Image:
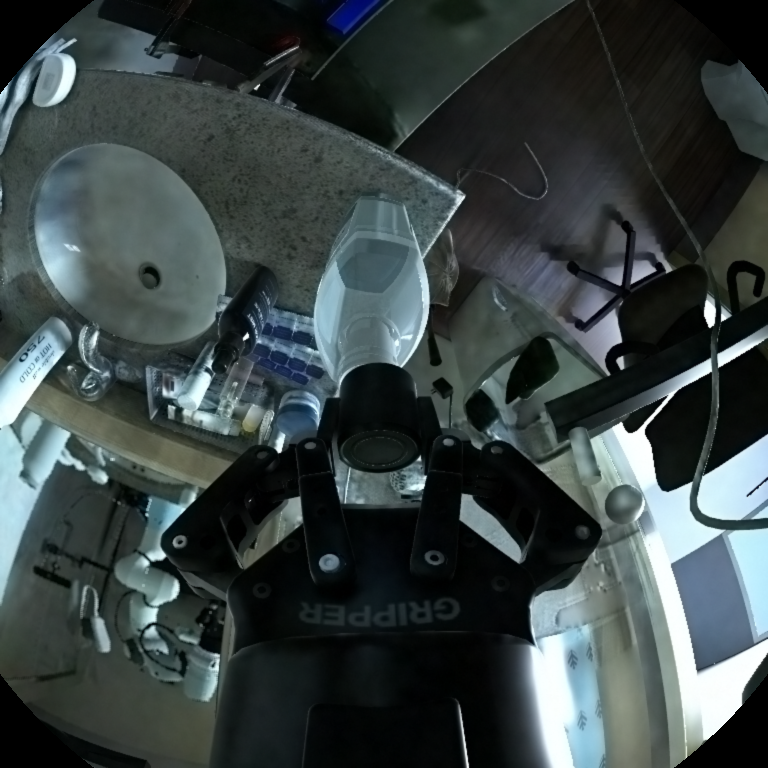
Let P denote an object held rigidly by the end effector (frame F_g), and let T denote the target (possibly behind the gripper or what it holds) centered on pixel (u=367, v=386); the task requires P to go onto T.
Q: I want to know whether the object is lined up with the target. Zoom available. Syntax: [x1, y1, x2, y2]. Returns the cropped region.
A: [320, 310, 490, 480]
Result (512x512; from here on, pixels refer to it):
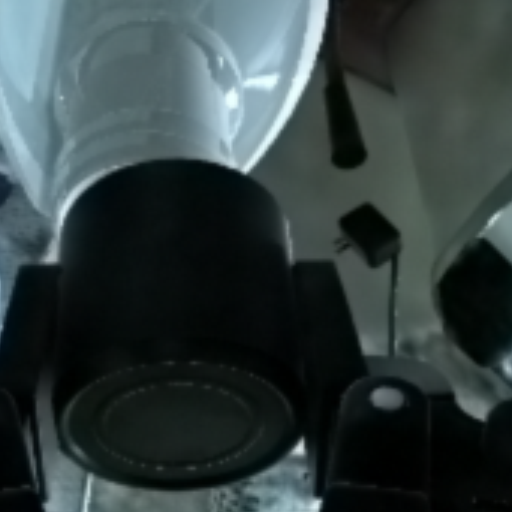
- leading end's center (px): (174, 241)
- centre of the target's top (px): (144, 229)
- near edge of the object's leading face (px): (176, 155)
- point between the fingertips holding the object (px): (175, 306)
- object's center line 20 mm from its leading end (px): (176, 327)
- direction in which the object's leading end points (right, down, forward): [-0.02, -0.71, 0.71]
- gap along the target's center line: 4.9 mm
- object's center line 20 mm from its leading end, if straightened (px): (175, 325)
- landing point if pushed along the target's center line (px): (174, 223)
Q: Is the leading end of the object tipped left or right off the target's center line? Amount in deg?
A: 0°
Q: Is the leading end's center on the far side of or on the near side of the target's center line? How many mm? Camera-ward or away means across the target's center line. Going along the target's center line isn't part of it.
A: near side, 1.7 mm
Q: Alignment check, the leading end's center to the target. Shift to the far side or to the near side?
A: far side
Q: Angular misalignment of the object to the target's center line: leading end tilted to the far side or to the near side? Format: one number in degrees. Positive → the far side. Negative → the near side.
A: -2
